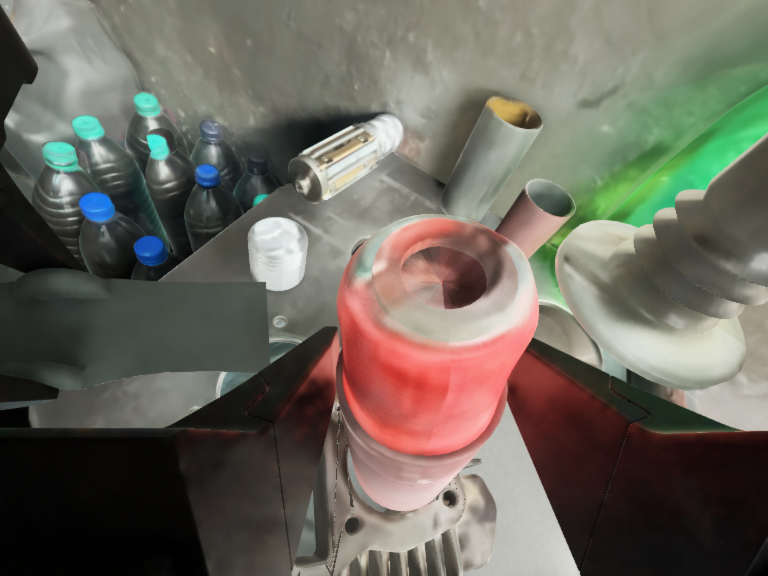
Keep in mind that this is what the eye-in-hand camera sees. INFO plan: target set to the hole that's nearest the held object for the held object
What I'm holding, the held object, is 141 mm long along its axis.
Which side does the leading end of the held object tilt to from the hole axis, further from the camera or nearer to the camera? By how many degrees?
further, 10°

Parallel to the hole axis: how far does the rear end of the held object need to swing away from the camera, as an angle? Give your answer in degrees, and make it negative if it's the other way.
10
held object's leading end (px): (401, 455)
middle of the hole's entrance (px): (394, 459)
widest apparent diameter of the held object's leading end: 103 px
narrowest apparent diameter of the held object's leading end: 95 px
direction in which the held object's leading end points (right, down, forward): [-0.02, 0.60, 0.80]
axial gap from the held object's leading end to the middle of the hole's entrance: 13.8 mm
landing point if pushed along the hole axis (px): (393, 459)
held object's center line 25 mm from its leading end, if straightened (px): (417, 445)
